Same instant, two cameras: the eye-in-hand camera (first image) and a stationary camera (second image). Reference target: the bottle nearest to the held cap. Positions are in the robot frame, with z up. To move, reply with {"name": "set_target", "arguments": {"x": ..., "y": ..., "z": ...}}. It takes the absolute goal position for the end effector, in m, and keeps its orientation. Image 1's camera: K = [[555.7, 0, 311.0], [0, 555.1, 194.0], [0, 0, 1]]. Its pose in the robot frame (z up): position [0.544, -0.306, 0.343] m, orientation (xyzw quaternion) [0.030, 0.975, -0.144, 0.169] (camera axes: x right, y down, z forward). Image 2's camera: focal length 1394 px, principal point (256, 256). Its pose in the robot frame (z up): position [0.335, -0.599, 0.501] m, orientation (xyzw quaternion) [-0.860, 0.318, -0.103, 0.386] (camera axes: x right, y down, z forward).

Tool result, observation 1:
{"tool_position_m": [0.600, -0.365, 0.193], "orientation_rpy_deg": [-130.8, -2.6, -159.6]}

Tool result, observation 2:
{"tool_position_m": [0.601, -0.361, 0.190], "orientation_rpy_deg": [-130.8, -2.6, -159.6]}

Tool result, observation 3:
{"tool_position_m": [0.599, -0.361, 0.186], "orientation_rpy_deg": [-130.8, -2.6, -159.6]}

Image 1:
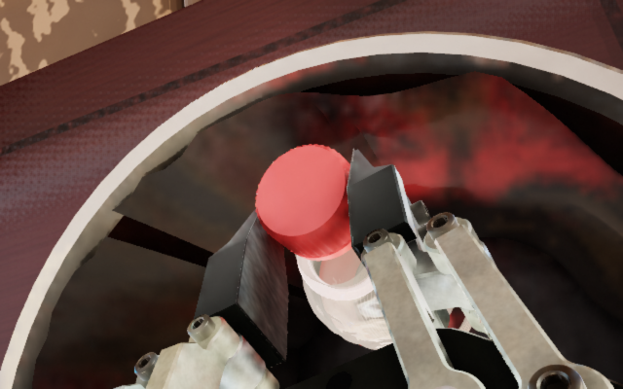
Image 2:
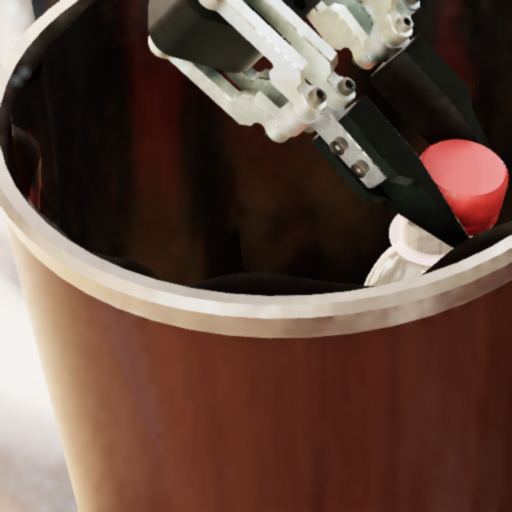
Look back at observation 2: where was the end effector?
[0.601, -0.361, 0.190]
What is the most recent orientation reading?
[-130.8, -2.6, -159.6]
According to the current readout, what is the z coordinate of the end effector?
0.186
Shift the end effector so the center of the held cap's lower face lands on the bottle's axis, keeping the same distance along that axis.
{"name": "set_target", "arguments": {"x": 0.599, "y": -0.353, "z": 0.186}}
